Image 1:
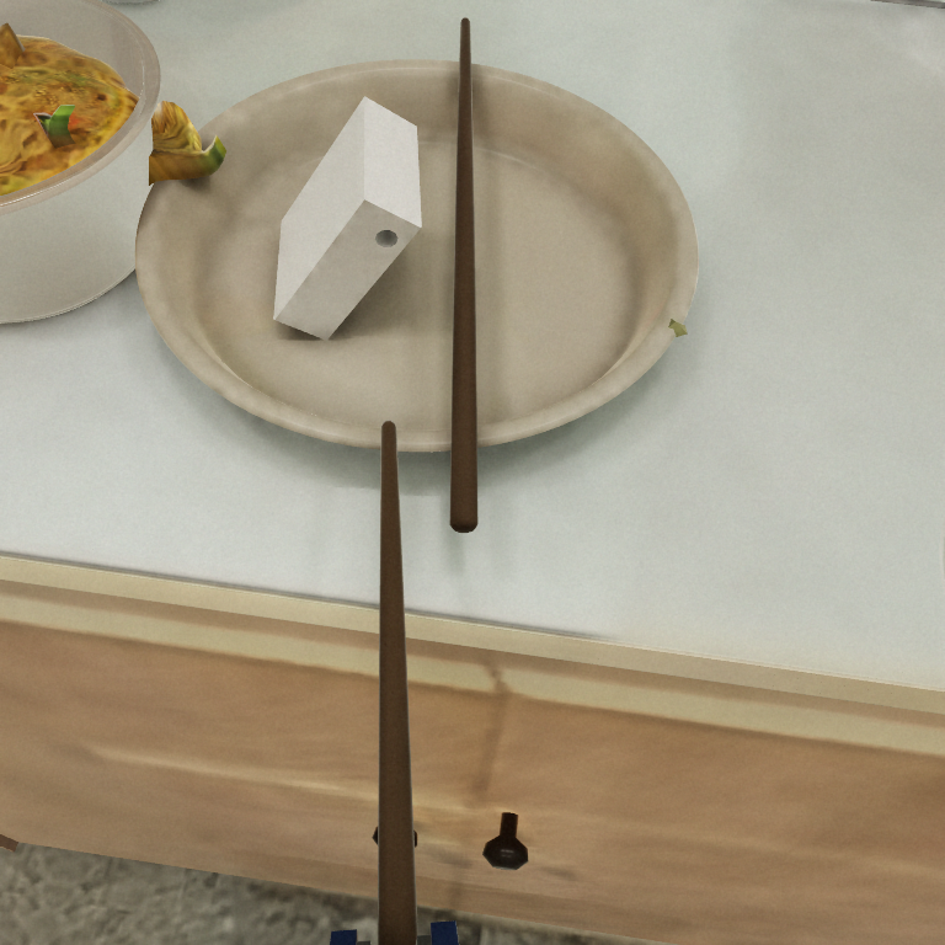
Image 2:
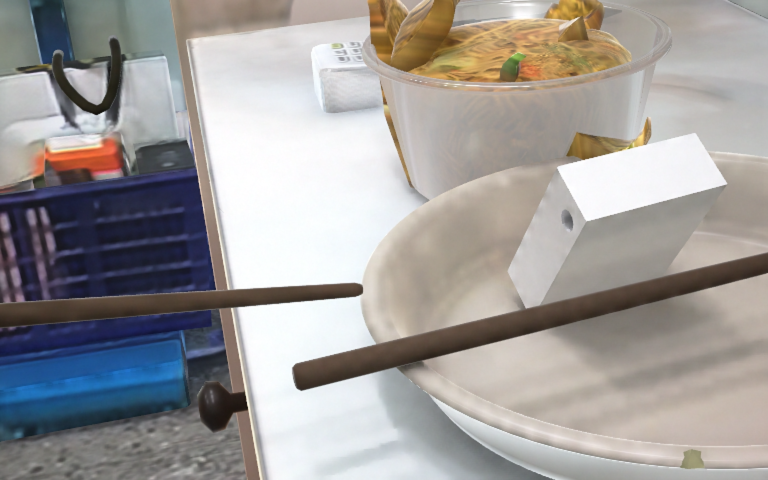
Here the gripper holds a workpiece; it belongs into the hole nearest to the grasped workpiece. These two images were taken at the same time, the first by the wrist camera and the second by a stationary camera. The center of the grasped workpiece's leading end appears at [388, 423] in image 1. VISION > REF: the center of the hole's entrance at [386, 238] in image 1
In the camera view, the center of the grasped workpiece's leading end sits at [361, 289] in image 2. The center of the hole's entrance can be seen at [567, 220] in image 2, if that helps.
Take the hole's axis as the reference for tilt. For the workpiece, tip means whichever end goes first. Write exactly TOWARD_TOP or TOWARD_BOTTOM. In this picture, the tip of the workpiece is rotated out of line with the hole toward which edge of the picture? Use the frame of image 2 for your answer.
TOWARD_BOTTOM
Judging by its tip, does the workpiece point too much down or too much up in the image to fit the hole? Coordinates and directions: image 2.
down
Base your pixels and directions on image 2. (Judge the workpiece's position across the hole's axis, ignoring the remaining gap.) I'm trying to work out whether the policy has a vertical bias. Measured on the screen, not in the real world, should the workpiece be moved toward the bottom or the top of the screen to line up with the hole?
Top
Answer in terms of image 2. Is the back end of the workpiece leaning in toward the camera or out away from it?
toward
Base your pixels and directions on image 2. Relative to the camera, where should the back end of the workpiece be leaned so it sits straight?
Away from the camera
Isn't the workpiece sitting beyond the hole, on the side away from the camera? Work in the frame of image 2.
Yes
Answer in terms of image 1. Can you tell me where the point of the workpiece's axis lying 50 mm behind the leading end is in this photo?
[391, 569]
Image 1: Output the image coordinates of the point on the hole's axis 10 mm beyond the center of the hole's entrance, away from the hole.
[386, 261]
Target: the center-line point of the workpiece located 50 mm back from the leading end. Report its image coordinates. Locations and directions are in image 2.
[188, 301]
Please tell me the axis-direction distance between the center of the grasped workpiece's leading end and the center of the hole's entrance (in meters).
0.0671 m
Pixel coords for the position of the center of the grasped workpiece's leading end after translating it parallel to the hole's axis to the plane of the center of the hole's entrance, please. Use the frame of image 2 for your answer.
[566, 234]
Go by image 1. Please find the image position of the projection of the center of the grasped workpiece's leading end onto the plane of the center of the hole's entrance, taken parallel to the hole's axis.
[386, 250]
